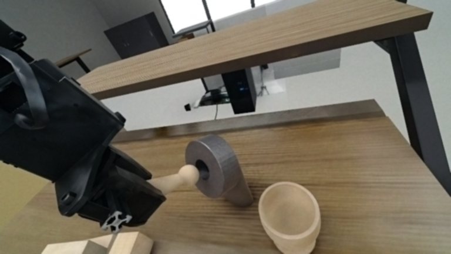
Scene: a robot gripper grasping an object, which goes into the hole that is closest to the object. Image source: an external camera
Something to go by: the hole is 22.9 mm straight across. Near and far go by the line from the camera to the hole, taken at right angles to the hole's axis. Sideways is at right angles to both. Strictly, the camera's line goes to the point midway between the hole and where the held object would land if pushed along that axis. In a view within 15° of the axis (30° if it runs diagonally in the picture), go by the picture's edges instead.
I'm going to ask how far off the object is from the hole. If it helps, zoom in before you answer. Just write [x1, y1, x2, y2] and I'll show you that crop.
[140, 130, 240, 230]
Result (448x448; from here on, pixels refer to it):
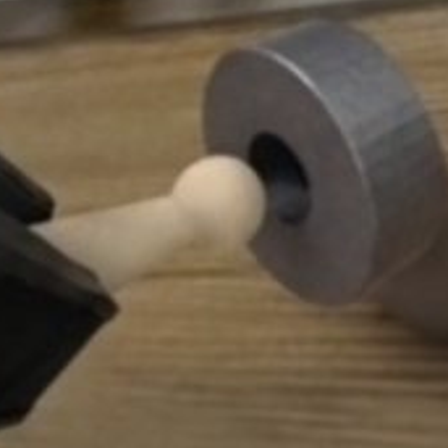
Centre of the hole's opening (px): (278, 179)
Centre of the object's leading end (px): (258, 186)
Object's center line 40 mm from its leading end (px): (81, 262)
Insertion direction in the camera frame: [0.70, -0.25, 0.67]
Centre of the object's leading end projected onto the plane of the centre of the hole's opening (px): (277, 176)
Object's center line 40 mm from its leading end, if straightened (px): (89, 274)
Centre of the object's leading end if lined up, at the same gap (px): (259, 189)
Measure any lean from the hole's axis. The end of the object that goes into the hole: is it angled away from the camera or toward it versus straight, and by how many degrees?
Toward the camera, 4°
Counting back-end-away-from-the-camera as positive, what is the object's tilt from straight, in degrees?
4 degrees
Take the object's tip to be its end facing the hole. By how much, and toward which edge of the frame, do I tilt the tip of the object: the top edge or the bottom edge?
4° toward the top edge
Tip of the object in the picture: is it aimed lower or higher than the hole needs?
lower
